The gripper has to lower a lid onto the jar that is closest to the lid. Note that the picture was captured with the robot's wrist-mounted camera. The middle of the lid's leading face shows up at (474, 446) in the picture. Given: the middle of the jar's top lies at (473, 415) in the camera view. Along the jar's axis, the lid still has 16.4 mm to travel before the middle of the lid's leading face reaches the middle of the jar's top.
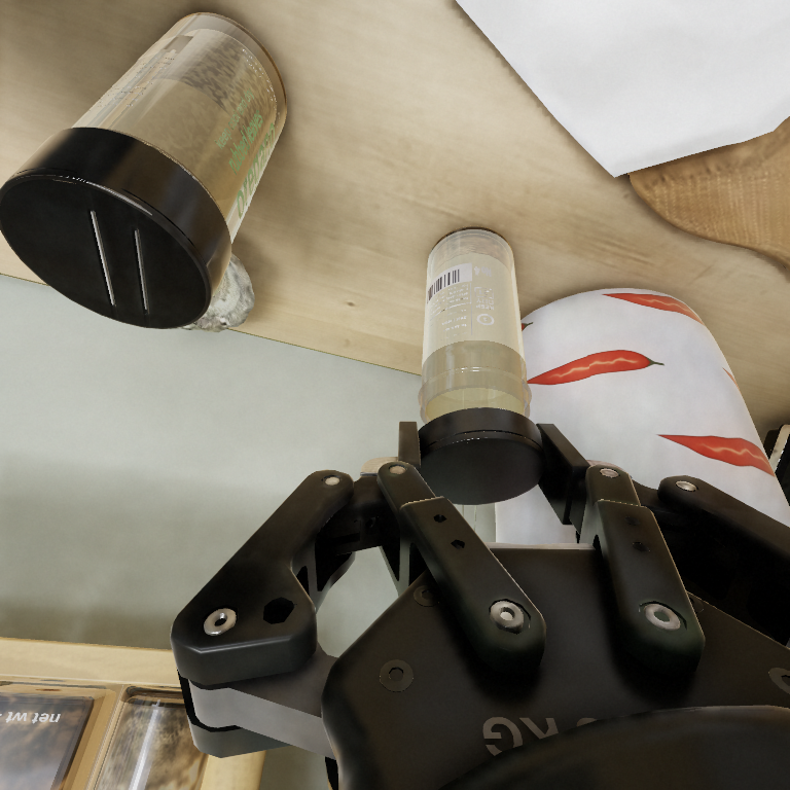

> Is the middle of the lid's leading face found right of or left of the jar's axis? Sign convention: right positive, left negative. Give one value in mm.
-0.2
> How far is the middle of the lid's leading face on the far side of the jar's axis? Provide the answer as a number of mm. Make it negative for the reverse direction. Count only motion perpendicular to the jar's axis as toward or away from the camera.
-3.4
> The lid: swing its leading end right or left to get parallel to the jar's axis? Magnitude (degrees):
5° right
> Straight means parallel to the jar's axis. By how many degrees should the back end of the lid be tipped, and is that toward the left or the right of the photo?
5°, toward the left.
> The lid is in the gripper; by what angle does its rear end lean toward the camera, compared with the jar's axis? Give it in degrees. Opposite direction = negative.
7
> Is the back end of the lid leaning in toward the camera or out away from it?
toward
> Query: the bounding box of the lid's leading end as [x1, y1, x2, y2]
[410, 407, 540, 478]
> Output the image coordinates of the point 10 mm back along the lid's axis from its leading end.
(477, 469)
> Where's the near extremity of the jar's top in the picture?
(473, 384)
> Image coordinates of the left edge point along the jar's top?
(419, 416)
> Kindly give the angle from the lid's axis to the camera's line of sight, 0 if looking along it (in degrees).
57
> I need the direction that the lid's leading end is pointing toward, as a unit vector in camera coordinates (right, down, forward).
[0.01, -0.76, 0.65]
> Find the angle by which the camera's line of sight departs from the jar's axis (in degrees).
60
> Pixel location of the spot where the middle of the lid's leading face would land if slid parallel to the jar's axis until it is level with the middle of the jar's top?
(473, 411)
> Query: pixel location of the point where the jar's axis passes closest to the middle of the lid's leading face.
(474, 450)
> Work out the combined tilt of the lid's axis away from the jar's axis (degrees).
9
